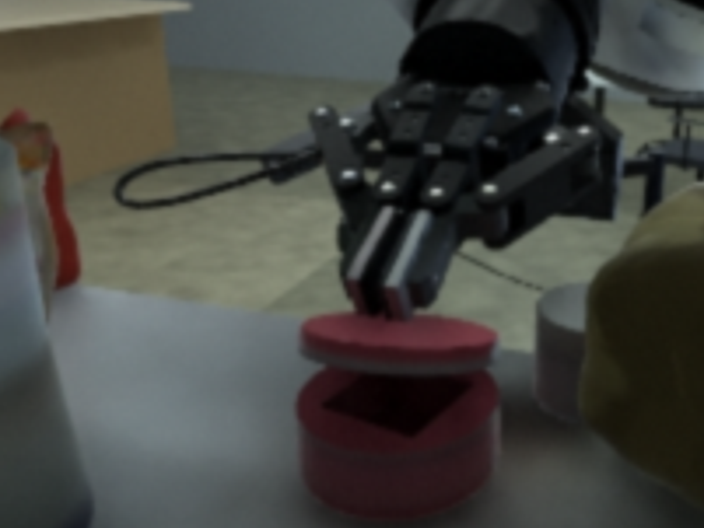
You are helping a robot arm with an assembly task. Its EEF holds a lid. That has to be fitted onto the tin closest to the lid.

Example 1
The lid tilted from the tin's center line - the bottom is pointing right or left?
Left

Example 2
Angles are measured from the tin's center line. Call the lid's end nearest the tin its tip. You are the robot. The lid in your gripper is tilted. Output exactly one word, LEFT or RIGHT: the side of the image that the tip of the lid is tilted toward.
LEFT

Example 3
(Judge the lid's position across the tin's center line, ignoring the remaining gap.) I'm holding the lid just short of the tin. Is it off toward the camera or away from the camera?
It's off away from the camera.

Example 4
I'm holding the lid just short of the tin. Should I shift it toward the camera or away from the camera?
I should shift it toward the camera.

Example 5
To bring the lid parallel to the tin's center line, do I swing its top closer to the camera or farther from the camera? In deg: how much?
Closer, 17 degrees

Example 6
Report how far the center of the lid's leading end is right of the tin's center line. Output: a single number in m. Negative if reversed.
0.0006

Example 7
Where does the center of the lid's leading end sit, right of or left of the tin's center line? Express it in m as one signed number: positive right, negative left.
0.0006

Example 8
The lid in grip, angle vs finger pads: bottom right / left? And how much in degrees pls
Can't tell exactly from this view: somewhere between 25 degrees left and 10 degrees right. A closer look or another angle would help.
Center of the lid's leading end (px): (400, 352)
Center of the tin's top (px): (399, 394)
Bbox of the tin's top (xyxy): [295, 346, 499, 454]
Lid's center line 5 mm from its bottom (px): (401, 337)
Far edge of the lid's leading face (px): (396, 333)
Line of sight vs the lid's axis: 78 degrees
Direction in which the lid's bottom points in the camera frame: [-0.08, 1.00, 0.02]
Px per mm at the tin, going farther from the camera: 1.6
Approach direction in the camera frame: [-0.03, 0.95, 0.32]
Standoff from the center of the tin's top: 0.0121 m
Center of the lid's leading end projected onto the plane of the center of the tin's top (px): (400, 384)
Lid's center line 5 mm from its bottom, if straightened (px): (399, 338)
